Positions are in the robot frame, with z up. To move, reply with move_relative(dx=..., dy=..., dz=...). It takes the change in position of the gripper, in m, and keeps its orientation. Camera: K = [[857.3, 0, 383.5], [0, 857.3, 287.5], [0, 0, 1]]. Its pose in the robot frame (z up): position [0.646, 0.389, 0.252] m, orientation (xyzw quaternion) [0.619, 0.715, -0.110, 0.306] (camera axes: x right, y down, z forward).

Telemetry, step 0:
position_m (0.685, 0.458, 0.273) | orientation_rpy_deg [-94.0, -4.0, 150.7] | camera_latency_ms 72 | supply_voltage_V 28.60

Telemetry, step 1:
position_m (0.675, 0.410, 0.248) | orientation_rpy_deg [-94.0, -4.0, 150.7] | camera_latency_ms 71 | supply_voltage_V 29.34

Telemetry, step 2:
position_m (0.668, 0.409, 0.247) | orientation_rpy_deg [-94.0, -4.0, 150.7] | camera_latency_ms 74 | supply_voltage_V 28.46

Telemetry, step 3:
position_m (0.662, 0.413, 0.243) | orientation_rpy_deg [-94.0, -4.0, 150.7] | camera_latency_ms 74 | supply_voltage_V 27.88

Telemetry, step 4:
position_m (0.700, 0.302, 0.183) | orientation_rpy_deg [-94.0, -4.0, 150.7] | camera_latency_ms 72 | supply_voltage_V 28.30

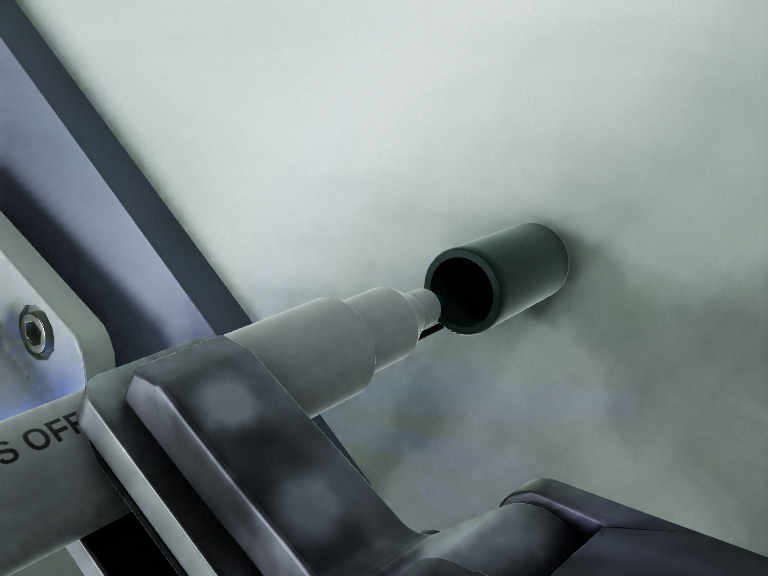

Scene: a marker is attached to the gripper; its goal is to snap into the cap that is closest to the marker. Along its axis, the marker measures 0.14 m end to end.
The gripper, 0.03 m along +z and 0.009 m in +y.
move_relative(dx=0.000, dy=0.009, dz=0.030)

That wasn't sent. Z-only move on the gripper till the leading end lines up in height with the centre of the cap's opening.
move_relative(dx=0.000, dy=0.000, dz=-0.002)

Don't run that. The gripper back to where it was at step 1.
move_relative(dx=-0.025, dy=0.108, dz=0.065)
